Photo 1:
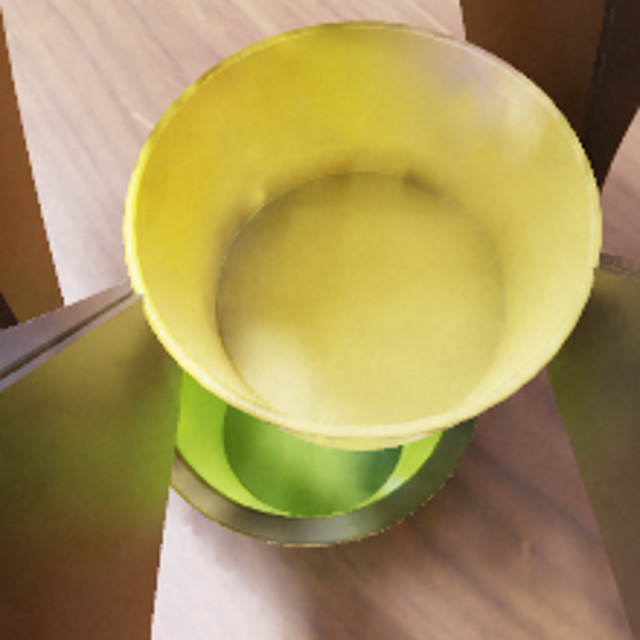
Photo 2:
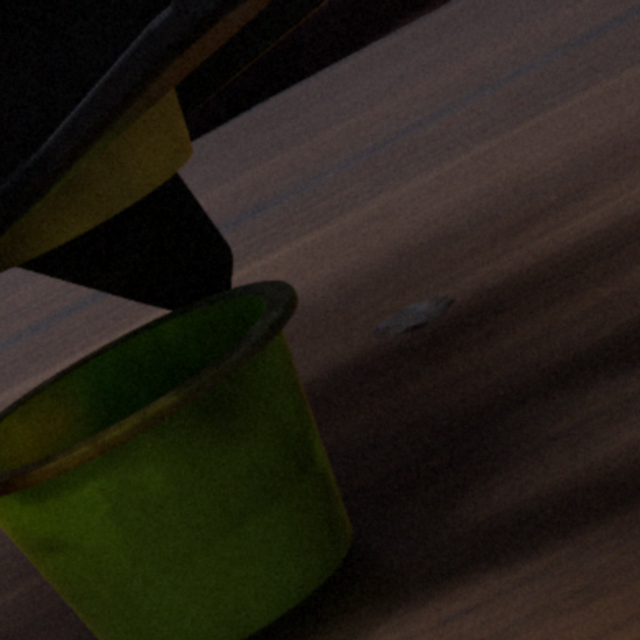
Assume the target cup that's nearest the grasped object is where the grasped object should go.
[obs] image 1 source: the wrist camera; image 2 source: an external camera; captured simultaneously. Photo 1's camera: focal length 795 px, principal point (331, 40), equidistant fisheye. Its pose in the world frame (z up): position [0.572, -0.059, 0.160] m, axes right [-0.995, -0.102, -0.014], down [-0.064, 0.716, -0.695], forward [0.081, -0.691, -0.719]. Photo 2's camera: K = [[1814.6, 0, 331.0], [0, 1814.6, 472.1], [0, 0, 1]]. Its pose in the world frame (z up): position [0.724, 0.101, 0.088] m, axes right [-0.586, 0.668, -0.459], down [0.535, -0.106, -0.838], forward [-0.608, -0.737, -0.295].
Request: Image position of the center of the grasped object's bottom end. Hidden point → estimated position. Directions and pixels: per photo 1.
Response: (361, 299)
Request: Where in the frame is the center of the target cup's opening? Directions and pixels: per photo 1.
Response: (305, 373)
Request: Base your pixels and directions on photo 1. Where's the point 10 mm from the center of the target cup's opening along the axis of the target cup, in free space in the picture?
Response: (302, 350)
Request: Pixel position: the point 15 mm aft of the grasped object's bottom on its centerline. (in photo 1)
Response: (362, 252)
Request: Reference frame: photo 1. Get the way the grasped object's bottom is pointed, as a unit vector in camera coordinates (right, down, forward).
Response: [0.02, 0.66, 0.75]
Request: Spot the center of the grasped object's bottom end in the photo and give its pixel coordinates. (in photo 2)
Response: (57, 218)
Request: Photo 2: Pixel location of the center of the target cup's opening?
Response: (112, 381)
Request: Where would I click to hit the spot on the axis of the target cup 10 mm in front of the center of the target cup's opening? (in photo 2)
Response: (76, 319)
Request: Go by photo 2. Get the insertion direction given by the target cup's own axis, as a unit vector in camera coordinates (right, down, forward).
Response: [0.46, 0.84, 0.29]
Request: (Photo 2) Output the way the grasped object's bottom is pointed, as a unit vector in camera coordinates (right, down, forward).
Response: [0.43, 0.84, 0.34]
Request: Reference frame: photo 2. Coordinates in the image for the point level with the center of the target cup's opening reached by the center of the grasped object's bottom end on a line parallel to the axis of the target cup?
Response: (136, 356)
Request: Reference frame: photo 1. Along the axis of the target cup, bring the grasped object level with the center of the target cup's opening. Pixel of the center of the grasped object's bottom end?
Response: (358, 357)
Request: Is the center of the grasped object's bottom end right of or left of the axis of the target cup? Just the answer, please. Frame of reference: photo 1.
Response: right
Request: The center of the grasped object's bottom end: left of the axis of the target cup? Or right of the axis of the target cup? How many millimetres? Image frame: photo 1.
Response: 8.6 mm right
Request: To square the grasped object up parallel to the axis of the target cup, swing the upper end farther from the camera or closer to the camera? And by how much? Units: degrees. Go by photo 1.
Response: 3° farther
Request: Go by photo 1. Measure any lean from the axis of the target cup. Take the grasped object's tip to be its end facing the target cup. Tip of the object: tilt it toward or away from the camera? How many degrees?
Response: Toward, 3°
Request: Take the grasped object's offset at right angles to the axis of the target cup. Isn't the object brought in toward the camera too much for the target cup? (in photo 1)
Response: No
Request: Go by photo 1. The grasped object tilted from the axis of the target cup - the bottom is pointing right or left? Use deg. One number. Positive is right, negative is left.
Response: 1
